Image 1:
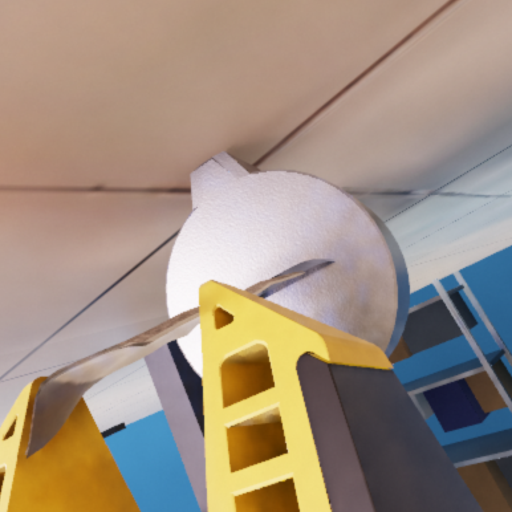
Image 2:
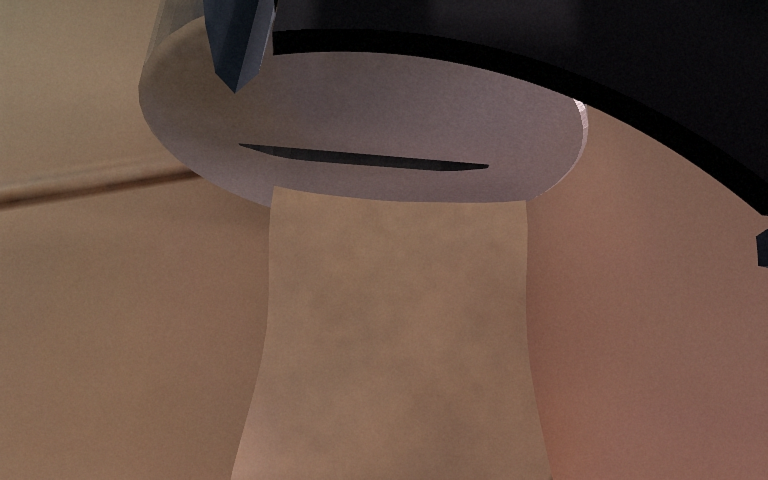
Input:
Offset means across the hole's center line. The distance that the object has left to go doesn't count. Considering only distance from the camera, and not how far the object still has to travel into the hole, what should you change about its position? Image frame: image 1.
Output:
Move it closer to the camera
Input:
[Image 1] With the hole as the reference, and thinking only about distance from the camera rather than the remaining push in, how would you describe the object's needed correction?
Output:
Closer to the camera
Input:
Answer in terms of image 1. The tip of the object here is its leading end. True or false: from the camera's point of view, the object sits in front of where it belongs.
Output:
False
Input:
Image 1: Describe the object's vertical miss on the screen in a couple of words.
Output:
Too far down
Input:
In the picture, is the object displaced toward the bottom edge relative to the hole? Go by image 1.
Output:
Yes
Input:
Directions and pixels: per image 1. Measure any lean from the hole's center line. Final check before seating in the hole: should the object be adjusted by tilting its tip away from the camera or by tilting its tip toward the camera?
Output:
It should be adjusted by tilting its tip 3° toward the camera.
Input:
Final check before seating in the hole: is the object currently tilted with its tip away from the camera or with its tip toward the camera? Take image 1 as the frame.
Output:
It is tilted with its tip 3° away from the camera.
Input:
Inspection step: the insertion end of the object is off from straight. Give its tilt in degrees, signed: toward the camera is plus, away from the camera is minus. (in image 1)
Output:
-3°
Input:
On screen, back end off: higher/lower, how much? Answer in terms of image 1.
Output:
Lower, 8°
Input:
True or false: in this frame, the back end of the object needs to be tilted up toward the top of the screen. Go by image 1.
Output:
True
